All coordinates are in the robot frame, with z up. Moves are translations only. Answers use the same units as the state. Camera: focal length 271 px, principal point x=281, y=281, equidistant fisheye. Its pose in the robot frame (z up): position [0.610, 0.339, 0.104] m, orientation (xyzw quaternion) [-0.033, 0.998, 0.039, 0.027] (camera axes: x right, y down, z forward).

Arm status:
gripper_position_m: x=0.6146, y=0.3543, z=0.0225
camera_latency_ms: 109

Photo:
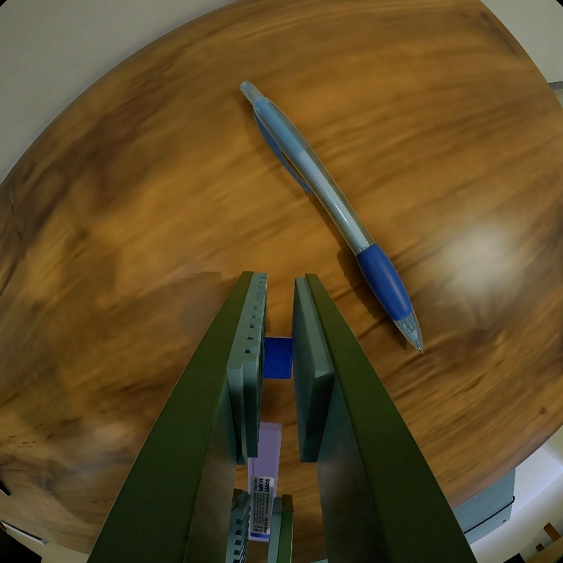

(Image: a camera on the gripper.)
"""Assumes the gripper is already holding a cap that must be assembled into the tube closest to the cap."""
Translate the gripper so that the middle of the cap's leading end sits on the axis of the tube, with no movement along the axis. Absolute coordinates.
x=0.6167, y=0.3543, z=0.0254
